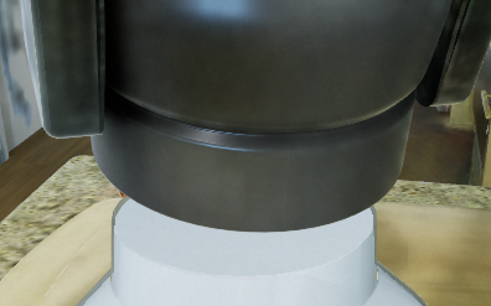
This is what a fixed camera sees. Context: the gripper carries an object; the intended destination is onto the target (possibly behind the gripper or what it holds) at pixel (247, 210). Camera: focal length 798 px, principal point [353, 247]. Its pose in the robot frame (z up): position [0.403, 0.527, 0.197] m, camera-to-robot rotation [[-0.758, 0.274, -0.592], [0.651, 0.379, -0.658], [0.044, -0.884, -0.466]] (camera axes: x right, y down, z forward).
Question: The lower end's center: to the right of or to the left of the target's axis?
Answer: Right
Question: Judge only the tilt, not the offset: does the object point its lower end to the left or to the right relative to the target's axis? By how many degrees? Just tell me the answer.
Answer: 2.7° left
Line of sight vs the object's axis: 60.1°
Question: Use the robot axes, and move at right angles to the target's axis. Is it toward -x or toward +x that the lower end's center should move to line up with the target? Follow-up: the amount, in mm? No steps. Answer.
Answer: 0.8 mm +x
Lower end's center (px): [251, 145]
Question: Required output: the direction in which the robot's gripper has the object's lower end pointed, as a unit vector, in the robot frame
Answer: [-0.05, -0.16, -0.99]
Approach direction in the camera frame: [-0.04, 0.88, 0.47]
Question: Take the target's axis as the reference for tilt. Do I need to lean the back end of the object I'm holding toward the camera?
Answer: No.
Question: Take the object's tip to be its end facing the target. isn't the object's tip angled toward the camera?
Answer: no
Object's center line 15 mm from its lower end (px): [254, 54]
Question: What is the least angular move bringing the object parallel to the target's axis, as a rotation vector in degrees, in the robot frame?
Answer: [9, -3, 0]
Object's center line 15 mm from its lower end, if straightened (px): [249, 48]
